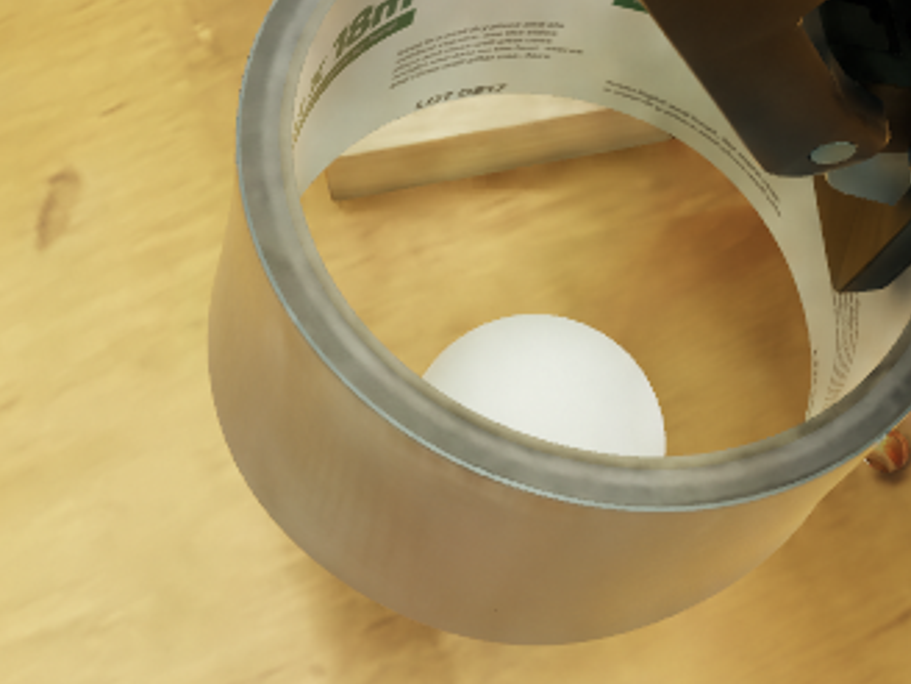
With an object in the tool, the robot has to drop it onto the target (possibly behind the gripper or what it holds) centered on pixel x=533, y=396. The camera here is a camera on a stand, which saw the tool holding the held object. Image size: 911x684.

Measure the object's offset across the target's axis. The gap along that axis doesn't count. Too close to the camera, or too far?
Too far.
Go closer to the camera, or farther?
Closer.
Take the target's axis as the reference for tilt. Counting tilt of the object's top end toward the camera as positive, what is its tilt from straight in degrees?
-2.6°
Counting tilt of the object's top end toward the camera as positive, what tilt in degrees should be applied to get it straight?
2.6°
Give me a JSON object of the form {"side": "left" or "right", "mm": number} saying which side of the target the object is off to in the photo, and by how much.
{"side": "right", "mm": 1}
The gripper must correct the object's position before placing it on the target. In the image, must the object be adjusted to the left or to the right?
To the left
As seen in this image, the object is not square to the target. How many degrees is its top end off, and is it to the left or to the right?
11.8 degrees, to the right
